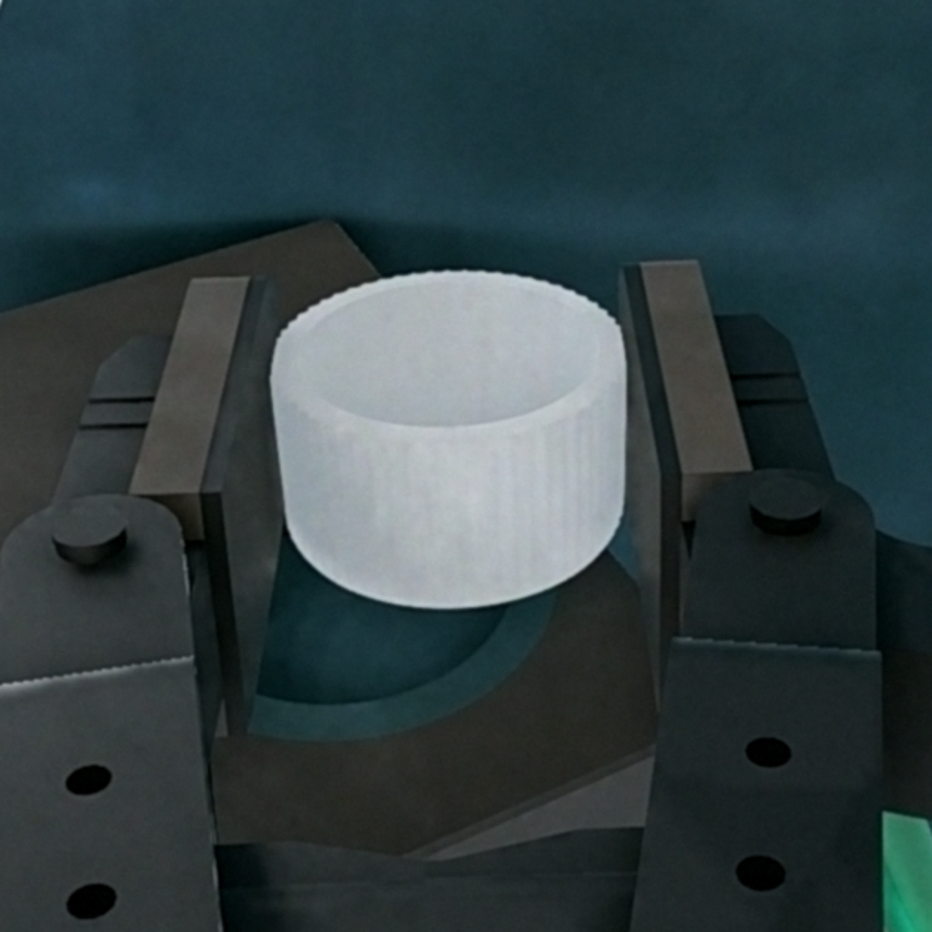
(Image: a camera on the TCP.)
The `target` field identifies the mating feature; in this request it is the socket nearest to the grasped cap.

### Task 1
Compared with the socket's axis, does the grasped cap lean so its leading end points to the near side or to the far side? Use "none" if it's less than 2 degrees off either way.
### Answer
near side

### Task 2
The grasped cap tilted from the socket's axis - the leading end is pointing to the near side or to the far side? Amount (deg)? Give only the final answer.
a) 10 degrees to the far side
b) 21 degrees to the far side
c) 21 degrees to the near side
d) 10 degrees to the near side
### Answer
d

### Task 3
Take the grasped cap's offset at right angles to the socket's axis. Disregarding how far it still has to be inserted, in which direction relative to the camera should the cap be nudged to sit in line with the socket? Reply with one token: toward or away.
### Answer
away

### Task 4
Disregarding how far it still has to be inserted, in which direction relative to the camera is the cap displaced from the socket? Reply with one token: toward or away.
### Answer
toward

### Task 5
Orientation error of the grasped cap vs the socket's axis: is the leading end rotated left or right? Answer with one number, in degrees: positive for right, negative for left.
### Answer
2

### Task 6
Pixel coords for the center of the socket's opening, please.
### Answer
(338, 569)

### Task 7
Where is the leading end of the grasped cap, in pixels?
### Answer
(455, 517)

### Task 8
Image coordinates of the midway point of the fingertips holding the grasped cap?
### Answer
(450, 398)

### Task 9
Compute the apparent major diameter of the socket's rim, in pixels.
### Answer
356 px

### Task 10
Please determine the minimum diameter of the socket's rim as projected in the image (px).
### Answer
251 px

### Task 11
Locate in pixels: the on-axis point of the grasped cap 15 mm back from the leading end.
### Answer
(449, 374)

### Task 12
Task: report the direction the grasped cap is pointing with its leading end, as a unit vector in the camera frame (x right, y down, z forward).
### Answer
[0.02, 0.90, 0.44]

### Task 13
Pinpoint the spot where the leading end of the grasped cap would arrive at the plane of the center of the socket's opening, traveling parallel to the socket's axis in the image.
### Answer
(455, 589)

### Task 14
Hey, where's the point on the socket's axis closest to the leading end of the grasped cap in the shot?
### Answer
(334, 497)
